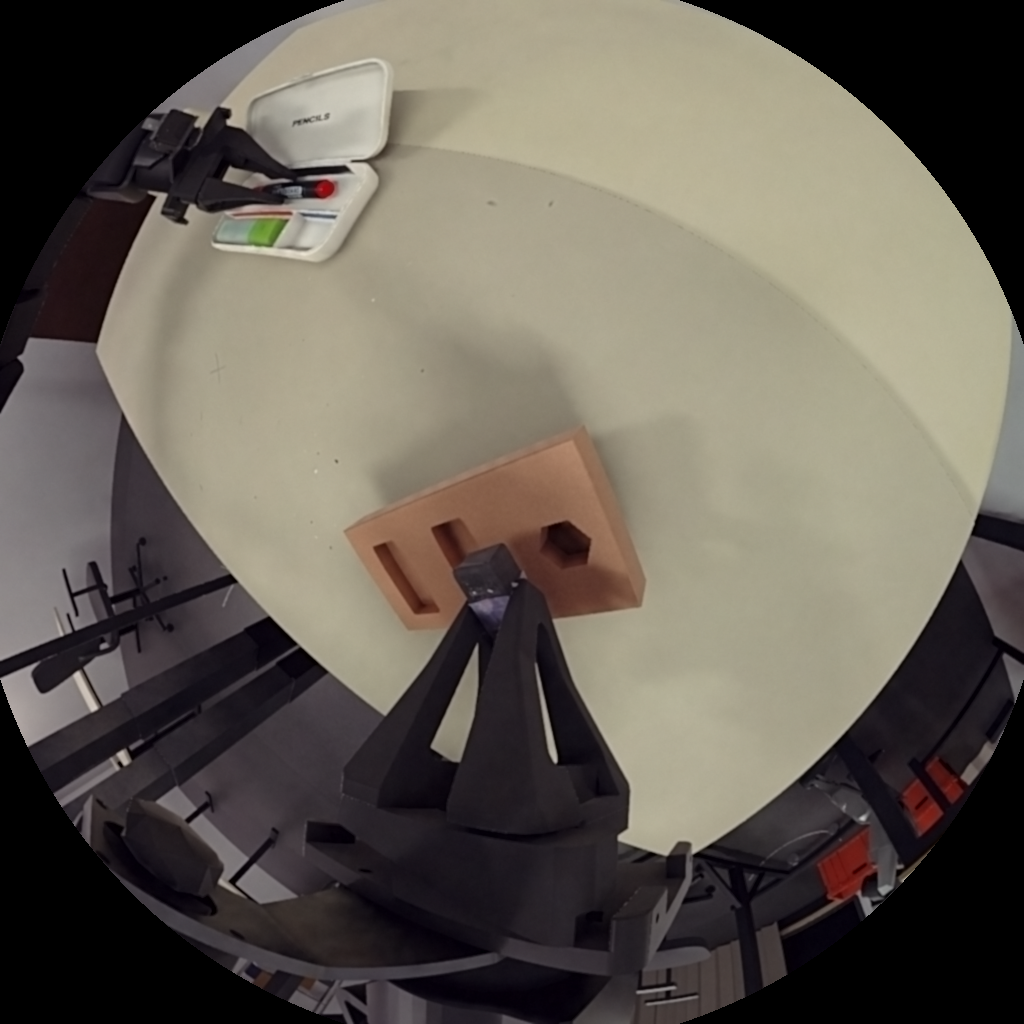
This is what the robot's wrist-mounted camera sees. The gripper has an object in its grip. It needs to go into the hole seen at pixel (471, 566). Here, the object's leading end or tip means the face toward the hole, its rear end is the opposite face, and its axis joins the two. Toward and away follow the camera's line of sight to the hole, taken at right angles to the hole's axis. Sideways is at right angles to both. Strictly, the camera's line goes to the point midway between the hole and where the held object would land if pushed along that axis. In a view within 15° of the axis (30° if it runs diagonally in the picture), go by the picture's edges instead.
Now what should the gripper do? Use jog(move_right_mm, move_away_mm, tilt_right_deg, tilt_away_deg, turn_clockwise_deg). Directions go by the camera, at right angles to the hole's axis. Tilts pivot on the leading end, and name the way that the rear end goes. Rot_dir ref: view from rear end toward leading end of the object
jog(-19.1, 18.2, -4, 4, 0)
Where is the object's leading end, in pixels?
[513, 592]
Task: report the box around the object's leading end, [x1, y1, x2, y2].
[471, 542, 555, 635]
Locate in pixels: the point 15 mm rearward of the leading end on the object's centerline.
[499, 619]
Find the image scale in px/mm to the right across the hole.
2.4
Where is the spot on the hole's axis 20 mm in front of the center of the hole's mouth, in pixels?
[446, 595]
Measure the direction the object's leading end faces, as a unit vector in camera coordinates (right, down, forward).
[0.30, -0.43, 0.85]
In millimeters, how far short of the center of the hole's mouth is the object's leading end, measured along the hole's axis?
14.6 mm
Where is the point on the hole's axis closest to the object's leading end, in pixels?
[453, 587]
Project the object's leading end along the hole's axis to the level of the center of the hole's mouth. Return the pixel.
[528, 569]
